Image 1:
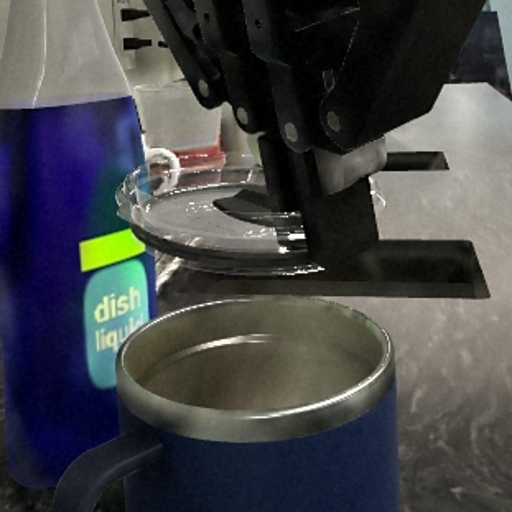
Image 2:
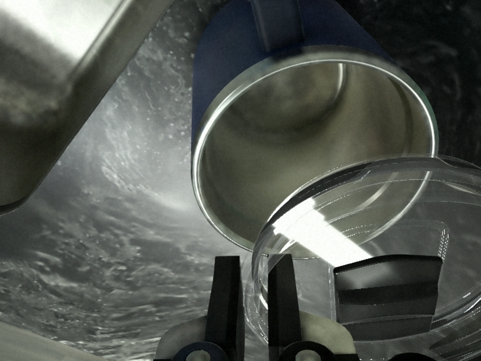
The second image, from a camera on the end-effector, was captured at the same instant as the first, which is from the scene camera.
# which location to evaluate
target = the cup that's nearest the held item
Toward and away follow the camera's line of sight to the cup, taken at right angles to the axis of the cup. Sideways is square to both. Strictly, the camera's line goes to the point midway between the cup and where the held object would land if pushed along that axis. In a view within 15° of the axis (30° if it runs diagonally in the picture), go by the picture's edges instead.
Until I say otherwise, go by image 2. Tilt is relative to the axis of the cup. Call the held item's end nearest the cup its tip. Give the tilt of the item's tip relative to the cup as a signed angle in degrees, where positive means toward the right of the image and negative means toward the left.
+5.2°
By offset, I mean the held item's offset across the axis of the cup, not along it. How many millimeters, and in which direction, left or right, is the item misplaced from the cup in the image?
9.7 mm, right
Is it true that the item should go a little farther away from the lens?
No
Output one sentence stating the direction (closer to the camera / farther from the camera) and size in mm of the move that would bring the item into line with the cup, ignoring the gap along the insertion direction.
Move it 14.4 mm closer to the camera.
